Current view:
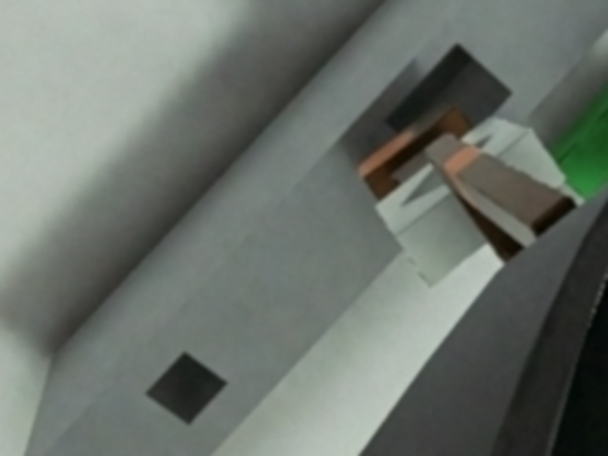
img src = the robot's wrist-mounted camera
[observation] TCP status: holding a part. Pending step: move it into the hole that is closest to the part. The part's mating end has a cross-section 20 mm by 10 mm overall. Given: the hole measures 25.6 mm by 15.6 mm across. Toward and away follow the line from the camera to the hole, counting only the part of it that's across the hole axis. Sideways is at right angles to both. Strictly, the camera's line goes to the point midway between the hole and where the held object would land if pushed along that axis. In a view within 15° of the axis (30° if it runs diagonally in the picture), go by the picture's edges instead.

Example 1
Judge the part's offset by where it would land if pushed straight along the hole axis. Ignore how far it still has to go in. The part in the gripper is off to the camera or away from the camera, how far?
Away from the camera, 2 mm.

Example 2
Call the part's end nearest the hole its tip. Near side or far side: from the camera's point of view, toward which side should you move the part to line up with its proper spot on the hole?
Near side

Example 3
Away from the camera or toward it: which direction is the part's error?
Away from the camera.

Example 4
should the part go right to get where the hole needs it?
yes

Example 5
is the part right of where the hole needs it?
no

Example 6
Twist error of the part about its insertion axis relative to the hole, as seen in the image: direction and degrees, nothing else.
clockwise 13°

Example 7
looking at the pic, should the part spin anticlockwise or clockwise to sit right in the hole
anticlockwise

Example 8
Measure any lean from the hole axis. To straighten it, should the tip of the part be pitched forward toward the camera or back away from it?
The tip should be pitched forward toward the camera.

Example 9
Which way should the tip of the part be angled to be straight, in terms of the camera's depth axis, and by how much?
Toward the camera, 17°
